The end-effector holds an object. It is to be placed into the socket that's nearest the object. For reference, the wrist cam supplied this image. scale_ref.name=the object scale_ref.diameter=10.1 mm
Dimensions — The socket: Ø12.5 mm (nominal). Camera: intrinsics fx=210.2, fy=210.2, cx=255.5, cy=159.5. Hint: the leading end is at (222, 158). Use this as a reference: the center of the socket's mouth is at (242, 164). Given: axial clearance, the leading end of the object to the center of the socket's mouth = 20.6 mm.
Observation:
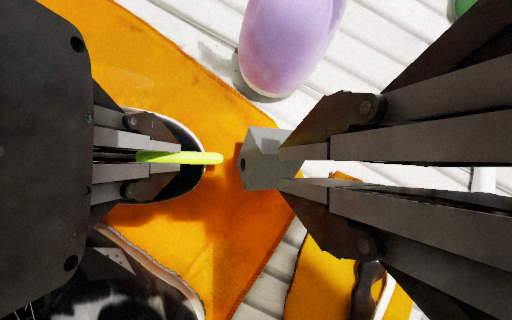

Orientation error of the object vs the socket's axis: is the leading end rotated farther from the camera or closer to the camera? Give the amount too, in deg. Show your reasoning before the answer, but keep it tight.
If it were straight, the object would be seen about 74° from end-on
It's seen about 73° from end-on
Its rear end leans 74 - 73 = 1° closer to the camera, so its leading end points farther from the camera
Answer: Farther, 1°

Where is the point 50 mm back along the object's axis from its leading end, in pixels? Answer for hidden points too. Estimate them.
(157, 156)

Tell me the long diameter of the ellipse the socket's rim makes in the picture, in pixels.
14 px

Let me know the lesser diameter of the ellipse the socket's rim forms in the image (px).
5 px

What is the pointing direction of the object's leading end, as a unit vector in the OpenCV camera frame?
[0.90, 0.03, 0.44]

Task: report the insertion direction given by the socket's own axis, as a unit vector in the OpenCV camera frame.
[0.91, 0.01, 0.42]

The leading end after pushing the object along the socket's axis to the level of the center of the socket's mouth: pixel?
(244, 159)

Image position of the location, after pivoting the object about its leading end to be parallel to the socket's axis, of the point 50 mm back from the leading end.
(157, 157)
